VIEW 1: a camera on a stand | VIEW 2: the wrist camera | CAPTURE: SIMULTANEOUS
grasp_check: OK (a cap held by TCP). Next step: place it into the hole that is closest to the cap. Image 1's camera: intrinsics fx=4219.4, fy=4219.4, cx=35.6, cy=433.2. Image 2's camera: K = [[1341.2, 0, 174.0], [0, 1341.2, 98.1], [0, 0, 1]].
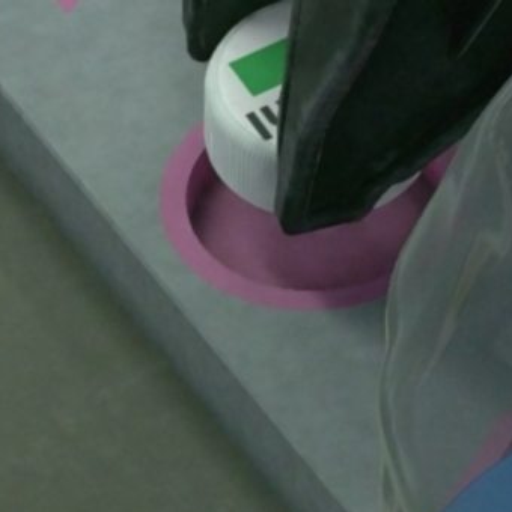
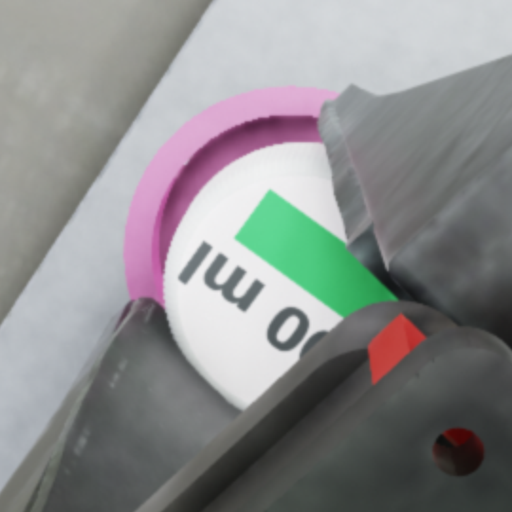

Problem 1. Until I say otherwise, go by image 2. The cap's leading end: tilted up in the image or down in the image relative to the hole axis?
up
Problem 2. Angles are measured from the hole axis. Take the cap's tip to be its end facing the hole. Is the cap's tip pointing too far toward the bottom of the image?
No
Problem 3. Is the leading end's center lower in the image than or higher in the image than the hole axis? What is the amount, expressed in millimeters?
0 mm
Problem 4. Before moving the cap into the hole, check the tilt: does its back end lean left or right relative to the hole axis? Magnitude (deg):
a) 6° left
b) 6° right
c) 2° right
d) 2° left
d
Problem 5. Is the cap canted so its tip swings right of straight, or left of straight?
Right
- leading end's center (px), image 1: (318, 131)
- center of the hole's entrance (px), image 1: (314, 193)
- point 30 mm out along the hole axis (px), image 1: (305, 47)
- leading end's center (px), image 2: (304, 272)
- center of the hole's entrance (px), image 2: (291, 255)
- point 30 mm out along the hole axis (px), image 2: (281, 298)
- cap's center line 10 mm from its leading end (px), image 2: (299, 291)
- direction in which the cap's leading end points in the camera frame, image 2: [0.15, -0.10, 0.98]
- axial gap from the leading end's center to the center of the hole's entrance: 11 mm
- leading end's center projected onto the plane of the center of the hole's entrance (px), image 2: (306, 258)
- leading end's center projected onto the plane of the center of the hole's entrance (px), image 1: (322, 183)
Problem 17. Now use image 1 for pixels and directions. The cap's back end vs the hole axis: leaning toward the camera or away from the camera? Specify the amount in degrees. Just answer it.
toward, 3°
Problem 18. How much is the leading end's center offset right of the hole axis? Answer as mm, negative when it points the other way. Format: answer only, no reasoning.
1
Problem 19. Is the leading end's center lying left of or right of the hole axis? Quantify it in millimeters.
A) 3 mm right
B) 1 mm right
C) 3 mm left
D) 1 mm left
B
